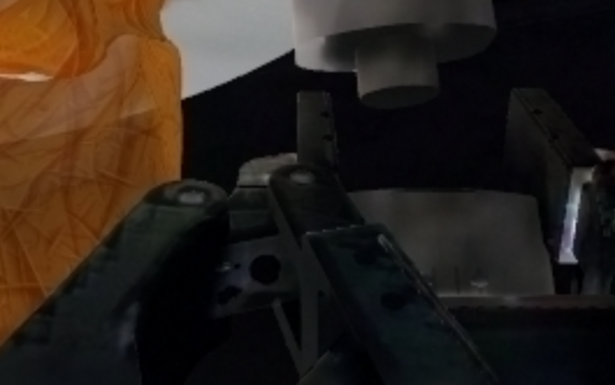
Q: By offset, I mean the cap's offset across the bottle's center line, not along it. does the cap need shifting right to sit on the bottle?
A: no
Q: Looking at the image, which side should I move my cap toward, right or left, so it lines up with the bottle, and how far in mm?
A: Left, 2.6 mm
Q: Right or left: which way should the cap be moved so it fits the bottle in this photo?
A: left
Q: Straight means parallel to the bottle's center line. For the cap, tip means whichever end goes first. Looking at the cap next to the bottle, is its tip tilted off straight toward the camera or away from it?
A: Its tip is tilted off away from the camera.
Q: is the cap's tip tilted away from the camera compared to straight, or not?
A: yes
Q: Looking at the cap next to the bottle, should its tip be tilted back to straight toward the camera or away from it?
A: Its tip should be tilted back toward the camera.
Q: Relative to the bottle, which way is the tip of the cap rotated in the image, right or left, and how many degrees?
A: Right, 3 degrees
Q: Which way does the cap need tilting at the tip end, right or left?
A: Left
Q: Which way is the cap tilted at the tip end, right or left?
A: Right
